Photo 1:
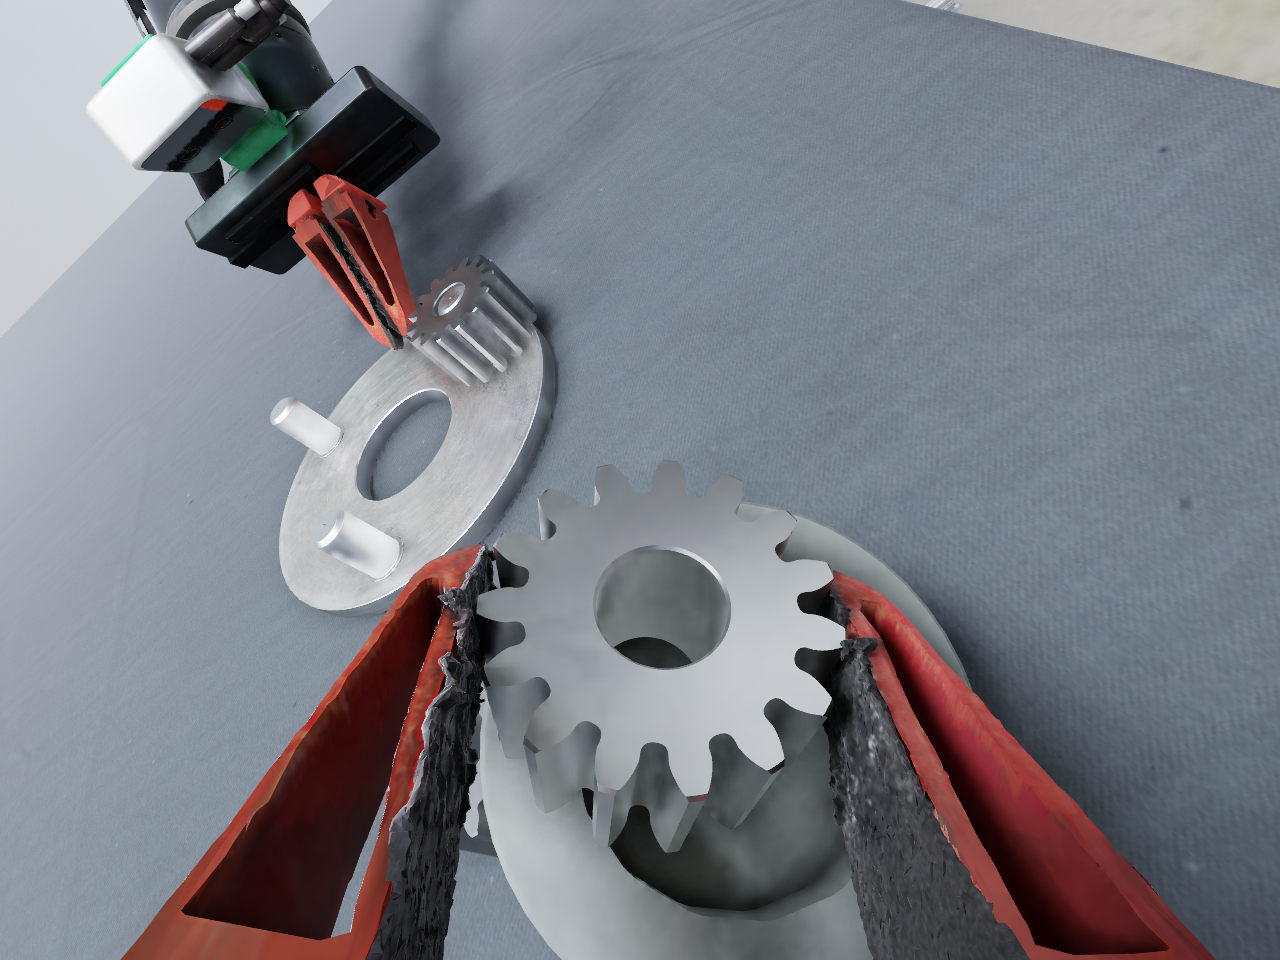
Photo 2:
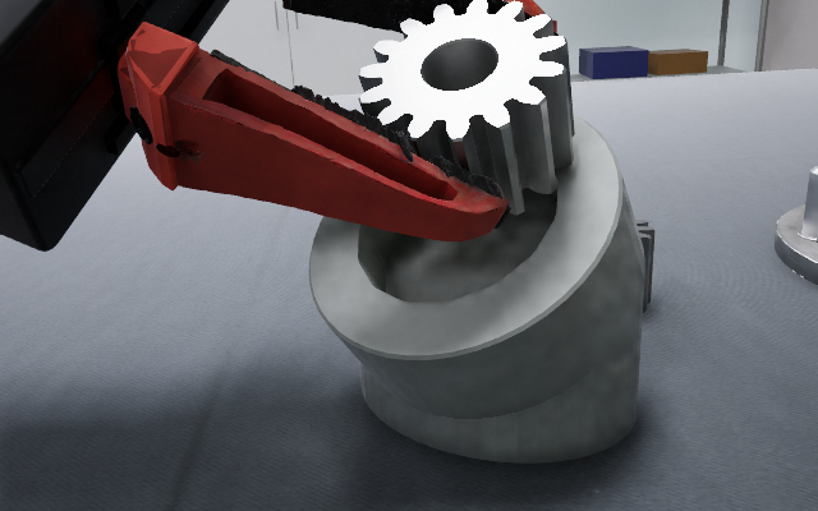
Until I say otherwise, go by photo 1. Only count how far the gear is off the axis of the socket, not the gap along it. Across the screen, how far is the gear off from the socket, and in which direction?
13.4 mm to the left
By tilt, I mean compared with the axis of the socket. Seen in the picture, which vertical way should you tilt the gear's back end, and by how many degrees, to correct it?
Down, 11°
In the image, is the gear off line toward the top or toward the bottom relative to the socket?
Toward the top
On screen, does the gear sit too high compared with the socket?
Yes
